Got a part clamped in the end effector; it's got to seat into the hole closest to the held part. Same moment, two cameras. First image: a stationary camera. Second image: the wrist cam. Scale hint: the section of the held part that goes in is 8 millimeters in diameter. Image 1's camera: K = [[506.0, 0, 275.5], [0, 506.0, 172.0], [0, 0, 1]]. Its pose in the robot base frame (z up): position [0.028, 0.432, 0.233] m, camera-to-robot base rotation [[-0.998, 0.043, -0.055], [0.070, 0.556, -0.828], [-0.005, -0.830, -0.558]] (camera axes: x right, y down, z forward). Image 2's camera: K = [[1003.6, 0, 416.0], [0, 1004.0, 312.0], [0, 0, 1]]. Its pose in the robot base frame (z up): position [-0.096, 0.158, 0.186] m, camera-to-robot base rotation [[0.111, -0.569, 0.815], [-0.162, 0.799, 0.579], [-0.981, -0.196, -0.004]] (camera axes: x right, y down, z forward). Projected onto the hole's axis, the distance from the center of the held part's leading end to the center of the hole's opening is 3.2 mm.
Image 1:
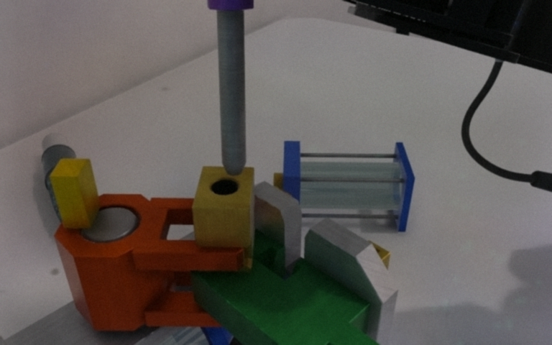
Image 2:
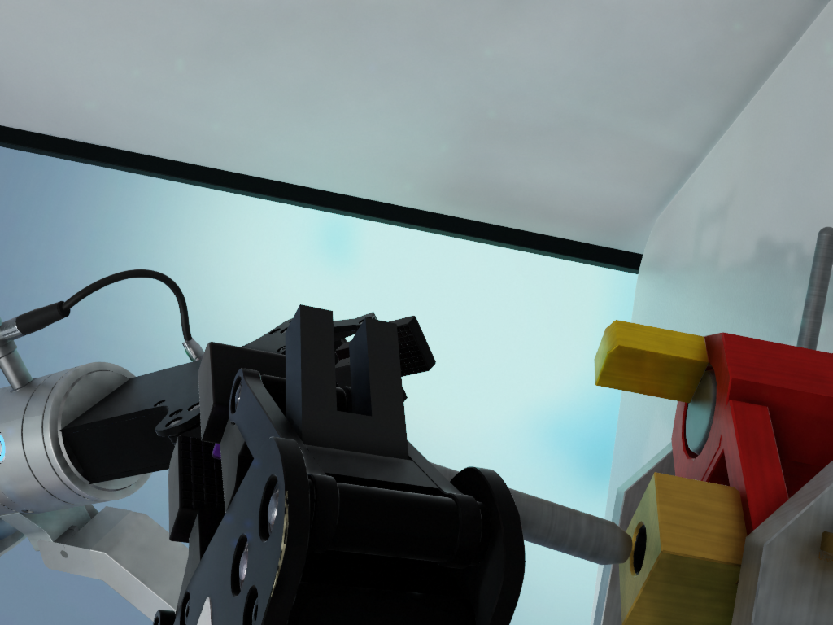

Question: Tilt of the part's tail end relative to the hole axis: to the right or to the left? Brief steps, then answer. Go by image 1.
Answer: Leading end at (234, 173)
50 mm back along its center line: (230, 15)
If it were straight, that would be at (225, 22)
The difference has a component of 6.3 px to the right
At about 3.53 px/mm, that's 6.3 / 3.53 = 1.8 mm
Its tail end leans asin(1.8 / 50) = 2° that way, so its leading end points to the left
=> Right
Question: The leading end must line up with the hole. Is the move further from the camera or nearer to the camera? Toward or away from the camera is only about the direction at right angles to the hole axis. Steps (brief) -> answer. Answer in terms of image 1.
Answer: Image 1: leading end at (234, 173), hole at (224, 186)
Image 2: leading end at (626, 549), hole at (638, 549)
Let g be the gap along the axis, d the offset away from image 1's camera, and s the offset to the right in image 1
s ≈ 3.4 mm
In image 1 it looks 4.1 mm out along the axis: 0.82 g + 0.58 d - 0.01 s = 4.1
In image 2 it looks 2.0 mm out along the axis: 0.97 g - 0.17 d - 0.18 s = 2.0
Solving: g = 3.2 mm, d = 2.7 mm
=> Nearer
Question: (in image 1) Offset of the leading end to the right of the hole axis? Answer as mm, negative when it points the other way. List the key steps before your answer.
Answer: Leading end at (234, 173), hole at (224, 186)
Gap along the axis ≈ 3.2 mm
Pushed straight in, it lands at (234, 181)
Its miss has a component of 10.2 px to the right
Scale that way ≈ 3.02 px/mm
Offset = 10.2 / 3.02 = 3.4 mm
=> 3.4
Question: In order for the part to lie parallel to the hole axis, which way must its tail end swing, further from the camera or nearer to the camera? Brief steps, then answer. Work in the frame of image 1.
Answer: If it were straight, the part would be seen about 56° from end-on
It's seen about 67° from end-on
Its tail end leans 67 - 56 = 11° further from the camera, so its leading end points nearer to the camera
=> Nearer
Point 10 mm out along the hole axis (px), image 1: (223, 160)
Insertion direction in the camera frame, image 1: [0.01, 0.83, 0.56]
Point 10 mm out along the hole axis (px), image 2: (585, 538)
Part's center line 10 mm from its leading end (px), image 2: (576, 533)
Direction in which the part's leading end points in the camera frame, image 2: [0.94, 0.33, 0.13]
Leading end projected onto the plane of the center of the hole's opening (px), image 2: (644, 553)
